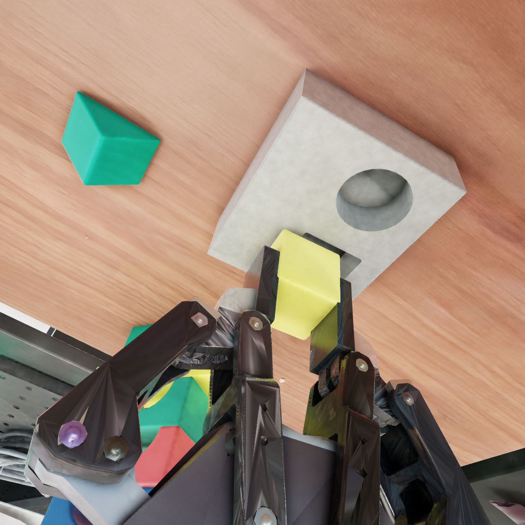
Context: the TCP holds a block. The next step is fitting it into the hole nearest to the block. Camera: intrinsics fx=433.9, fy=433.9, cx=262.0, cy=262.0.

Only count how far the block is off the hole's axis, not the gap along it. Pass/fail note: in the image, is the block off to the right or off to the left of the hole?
Off to the left
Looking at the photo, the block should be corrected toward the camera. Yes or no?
No
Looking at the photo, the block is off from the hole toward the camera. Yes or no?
Yes
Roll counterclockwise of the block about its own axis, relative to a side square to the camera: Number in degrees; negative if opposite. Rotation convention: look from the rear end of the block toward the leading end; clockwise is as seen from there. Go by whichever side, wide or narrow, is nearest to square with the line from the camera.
-26
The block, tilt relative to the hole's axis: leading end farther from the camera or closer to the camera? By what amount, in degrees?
0°
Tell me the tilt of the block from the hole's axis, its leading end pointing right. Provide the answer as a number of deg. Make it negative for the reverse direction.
-1
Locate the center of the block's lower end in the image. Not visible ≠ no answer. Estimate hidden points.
(295, 261)
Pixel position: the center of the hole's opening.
(316, 267)
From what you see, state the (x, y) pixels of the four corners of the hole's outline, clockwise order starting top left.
(305, 231), (362, 260), (325, 298), (272, 273)
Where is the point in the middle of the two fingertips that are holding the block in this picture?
(298, 275)
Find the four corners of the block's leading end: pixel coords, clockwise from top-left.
(283, 227), (340, 254), (307, 292), (253, 268)
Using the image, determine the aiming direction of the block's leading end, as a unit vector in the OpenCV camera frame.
[0.12, -0.68, 0.73]
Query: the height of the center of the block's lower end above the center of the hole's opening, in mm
1.9 mm
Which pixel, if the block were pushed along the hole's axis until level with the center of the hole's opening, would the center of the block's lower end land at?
(296, 259)
